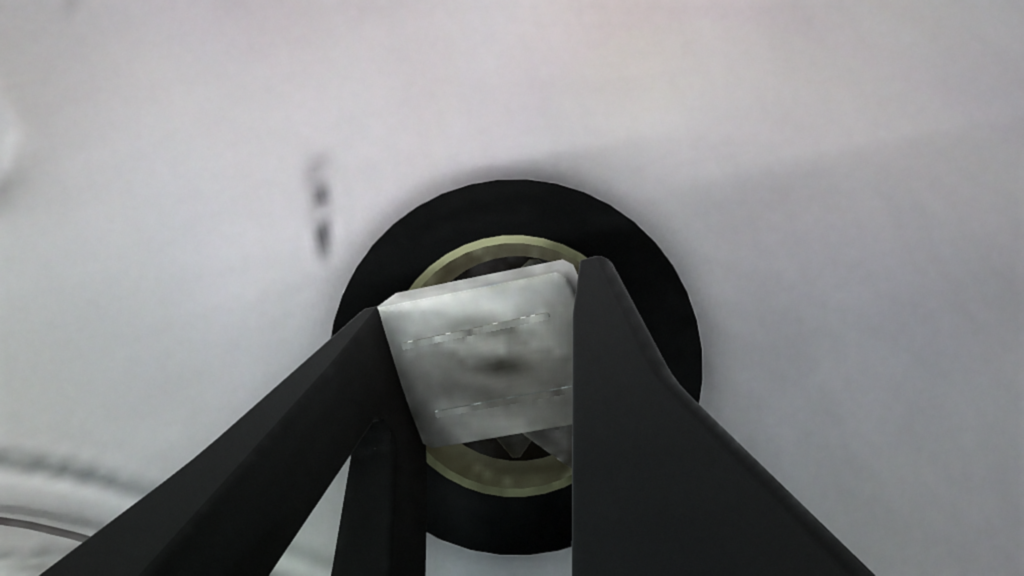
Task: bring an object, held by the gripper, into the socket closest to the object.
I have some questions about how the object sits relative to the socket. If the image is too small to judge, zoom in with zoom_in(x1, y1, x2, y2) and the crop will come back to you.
zoom_in(290, 96, 770, 576)
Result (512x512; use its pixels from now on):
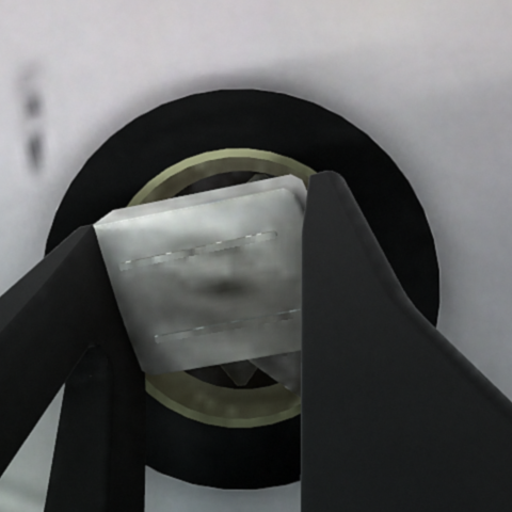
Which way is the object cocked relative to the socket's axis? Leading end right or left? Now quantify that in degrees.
8° right
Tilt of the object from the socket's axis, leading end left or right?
Right
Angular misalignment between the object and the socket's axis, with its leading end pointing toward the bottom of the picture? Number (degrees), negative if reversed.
-17
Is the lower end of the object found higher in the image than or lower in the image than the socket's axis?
Higher
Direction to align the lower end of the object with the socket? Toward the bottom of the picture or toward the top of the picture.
Down
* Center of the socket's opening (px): (238, 286)
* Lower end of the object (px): (232, 261)
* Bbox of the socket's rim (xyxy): [109, 157, 369, 418]
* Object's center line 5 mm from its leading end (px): (225, 274)
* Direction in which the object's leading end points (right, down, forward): [0.17, -0.24, 0.95]
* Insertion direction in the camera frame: [0.04, 0.05, 1.00]
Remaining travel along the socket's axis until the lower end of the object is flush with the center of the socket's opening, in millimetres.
Hard to tell from nearly end-on: roughly 5 to 16 mm. A side view would settle it.
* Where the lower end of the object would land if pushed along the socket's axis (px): (235, 260)
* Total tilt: 19°
